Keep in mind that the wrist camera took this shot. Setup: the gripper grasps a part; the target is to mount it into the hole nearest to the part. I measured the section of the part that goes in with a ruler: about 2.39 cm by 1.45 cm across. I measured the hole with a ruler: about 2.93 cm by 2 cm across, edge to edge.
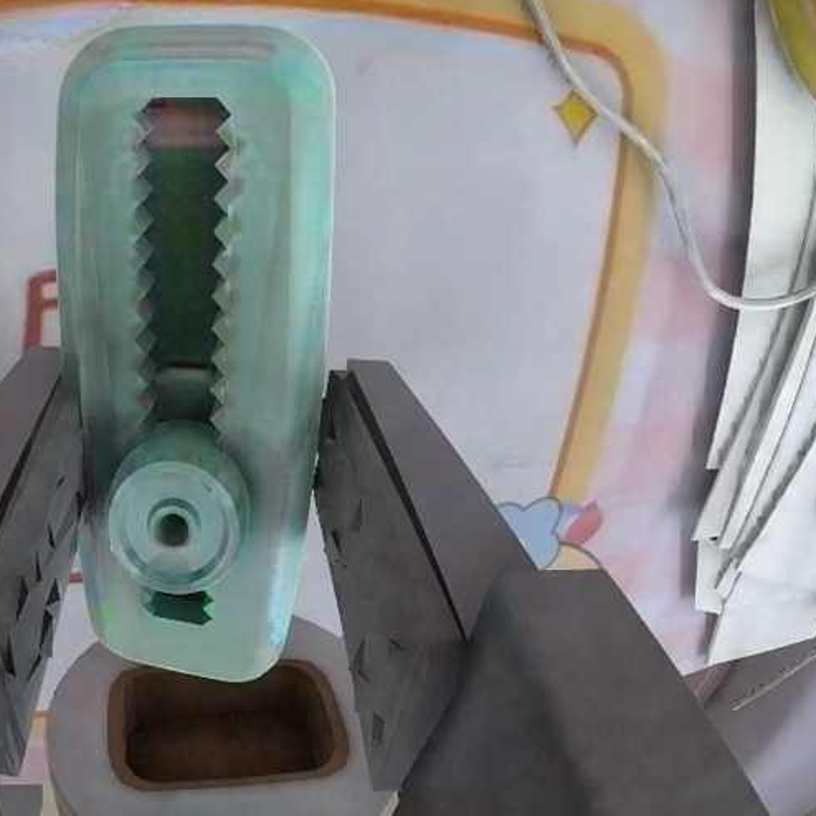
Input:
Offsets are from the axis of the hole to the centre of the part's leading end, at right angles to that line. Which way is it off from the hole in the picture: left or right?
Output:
Left

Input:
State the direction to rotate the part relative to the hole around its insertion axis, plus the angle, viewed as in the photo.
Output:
counterclockwise, 18°

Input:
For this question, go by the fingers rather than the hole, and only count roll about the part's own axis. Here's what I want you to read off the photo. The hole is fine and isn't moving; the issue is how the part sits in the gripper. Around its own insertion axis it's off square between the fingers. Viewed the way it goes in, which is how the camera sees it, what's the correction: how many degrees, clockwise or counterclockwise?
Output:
12 degrees counterclockwise
